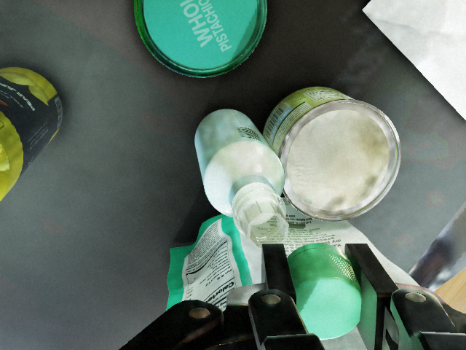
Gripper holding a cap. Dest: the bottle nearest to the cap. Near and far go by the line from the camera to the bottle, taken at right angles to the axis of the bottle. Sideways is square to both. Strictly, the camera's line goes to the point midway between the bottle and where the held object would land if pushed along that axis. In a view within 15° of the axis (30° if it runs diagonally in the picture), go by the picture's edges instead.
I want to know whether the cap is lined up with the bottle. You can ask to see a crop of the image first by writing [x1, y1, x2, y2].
[180, 130, 400, 350]
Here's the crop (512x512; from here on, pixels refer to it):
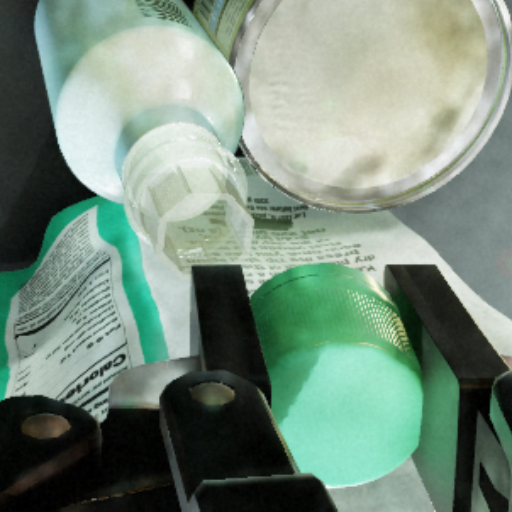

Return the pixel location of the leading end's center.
(317,334)

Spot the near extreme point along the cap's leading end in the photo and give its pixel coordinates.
(285,268)

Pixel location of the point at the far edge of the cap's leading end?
(347,396)

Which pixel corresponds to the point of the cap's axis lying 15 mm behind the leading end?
(334,395)

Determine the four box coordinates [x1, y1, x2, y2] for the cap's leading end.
[235, 262, 399, 402]

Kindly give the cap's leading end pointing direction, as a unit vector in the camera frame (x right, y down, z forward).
[0.01, -0.37, 0.93]

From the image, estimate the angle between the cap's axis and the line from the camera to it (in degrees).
34.1 degrees

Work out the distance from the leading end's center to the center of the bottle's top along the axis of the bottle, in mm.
53 mm

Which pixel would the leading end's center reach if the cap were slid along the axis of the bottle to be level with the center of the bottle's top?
(236,190)

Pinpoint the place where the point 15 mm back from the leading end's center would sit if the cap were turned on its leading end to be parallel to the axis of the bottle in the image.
(350,392)

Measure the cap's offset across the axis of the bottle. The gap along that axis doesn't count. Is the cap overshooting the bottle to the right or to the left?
right

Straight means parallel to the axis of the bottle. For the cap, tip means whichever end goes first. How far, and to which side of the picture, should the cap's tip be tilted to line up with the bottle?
8.3° to the left

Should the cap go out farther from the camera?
Yes

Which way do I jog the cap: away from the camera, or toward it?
away
